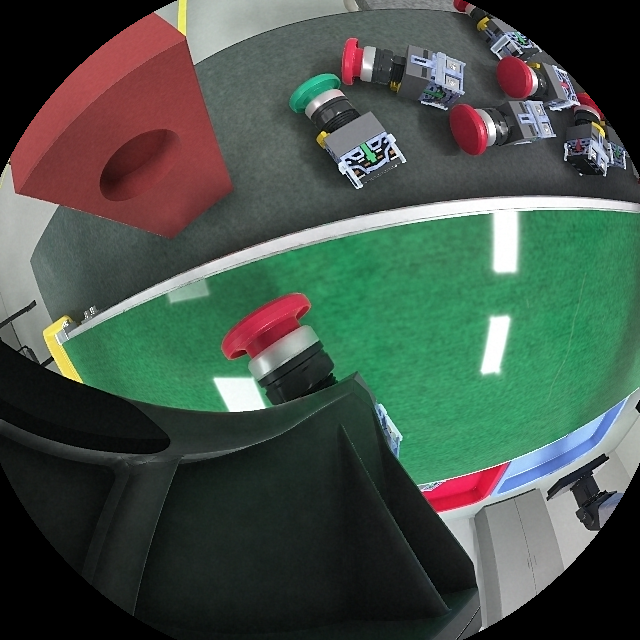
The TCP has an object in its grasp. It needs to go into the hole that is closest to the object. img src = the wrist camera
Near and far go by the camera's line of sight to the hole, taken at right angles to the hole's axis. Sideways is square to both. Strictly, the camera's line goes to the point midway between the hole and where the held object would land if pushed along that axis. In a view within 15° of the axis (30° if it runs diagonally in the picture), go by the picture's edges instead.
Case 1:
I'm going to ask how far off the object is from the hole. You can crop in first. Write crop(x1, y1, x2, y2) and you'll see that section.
crop(60, 80, 440, 460)
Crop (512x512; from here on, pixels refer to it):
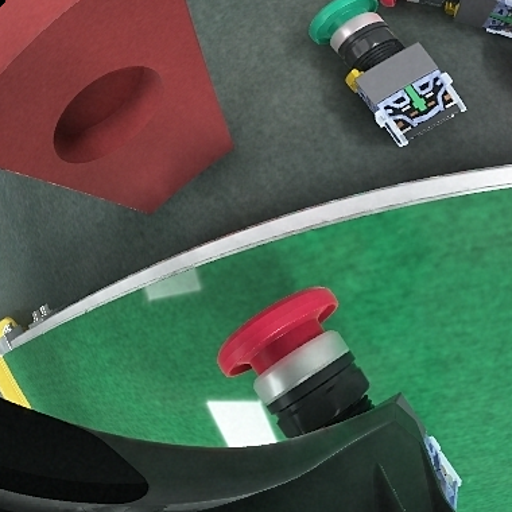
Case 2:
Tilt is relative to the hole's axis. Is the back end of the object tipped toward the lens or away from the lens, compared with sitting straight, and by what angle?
Toward the lens, 20°
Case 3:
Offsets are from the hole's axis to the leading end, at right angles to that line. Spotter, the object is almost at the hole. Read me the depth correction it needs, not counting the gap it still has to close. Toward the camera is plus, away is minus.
+2 mm
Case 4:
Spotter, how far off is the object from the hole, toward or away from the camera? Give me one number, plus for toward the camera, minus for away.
-2 mm
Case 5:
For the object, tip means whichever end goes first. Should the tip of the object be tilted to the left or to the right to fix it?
The tip should be tilted to the left.
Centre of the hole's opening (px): (110, 117)
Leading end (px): (268, 318)
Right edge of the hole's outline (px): (163, 81)
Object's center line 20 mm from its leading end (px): (306, 376)
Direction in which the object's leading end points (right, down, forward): [-0.56, -0.82, 0.07]
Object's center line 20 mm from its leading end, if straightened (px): (310, 368)
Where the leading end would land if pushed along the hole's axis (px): (120, 113)
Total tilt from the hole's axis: 21°
